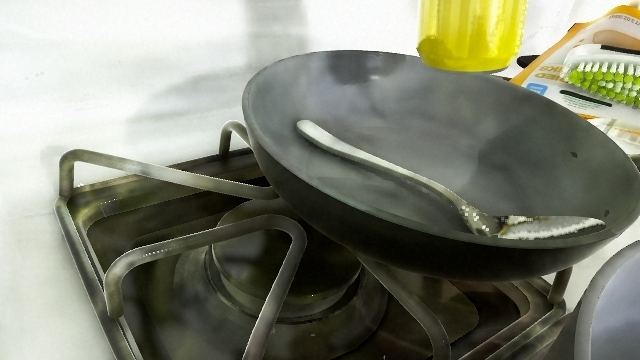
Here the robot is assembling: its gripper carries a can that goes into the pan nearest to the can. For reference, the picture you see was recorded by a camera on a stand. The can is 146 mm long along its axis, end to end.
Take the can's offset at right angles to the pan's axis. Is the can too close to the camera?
No.
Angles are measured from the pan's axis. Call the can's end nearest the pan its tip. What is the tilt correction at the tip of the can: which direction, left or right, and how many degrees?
Left, 11°
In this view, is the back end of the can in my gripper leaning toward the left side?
Yes
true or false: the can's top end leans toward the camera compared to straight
false
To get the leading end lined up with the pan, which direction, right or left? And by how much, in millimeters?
6.0 mm left
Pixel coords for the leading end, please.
(464, 64)
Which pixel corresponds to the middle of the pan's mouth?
(436, 118)
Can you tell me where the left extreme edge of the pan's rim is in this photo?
(267, 72)
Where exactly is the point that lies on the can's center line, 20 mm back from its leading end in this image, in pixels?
(468, 28)
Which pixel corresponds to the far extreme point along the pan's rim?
(454, 65)
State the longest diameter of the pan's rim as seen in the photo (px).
398
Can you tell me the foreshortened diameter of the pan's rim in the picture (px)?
162
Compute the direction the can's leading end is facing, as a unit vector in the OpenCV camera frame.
[0.04, 0.88, 0.47]
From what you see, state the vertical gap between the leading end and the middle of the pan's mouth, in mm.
21.7
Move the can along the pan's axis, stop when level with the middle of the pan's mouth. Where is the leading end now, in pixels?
(453, 99)
